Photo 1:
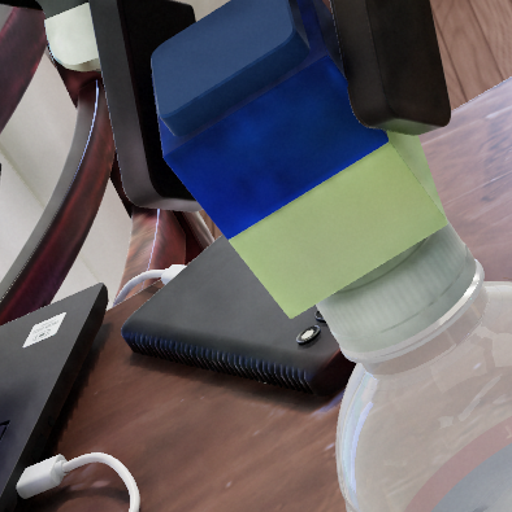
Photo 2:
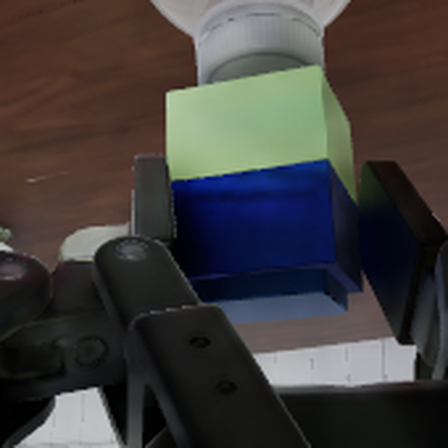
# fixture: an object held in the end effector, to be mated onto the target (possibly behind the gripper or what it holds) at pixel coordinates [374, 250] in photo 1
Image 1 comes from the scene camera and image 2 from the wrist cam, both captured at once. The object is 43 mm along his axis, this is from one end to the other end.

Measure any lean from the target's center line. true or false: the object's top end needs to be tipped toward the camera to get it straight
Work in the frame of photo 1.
false
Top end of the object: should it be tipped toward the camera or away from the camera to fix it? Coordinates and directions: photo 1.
away
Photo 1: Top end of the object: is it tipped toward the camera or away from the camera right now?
toward
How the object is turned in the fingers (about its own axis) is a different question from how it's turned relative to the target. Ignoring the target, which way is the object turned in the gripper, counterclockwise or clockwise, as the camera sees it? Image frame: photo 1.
It's turned counterclockwise in the gripper.
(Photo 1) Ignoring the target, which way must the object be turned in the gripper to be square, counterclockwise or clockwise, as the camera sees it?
It must be turned clockwise in the gripper.
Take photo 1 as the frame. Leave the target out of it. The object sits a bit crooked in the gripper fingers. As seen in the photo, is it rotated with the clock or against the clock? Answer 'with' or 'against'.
against
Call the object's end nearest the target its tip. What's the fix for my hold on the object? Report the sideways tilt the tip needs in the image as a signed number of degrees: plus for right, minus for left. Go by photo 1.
-3°
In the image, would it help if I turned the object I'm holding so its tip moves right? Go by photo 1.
No
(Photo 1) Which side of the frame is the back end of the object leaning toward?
Left
